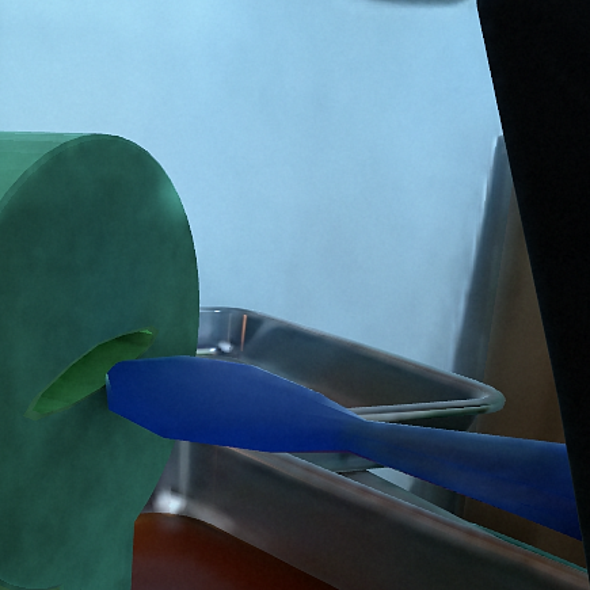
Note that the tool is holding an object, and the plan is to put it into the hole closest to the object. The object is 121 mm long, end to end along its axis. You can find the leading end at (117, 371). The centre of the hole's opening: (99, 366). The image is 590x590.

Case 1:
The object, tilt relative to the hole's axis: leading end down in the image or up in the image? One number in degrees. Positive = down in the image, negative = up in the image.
-2.1
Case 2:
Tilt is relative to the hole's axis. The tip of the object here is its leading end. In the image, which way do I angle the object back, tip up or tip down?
Tip down
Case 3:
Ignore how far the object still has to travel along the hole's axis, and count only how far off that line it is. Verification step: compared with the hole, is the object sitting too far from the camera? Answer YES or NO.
YES
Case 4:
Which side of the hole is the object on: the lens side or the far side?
the far side
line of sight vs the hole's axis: 58.5°
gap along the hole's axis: 1.7 mm
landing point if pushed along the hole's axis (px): (109, 369)
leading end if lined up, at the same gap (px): (107, 368)
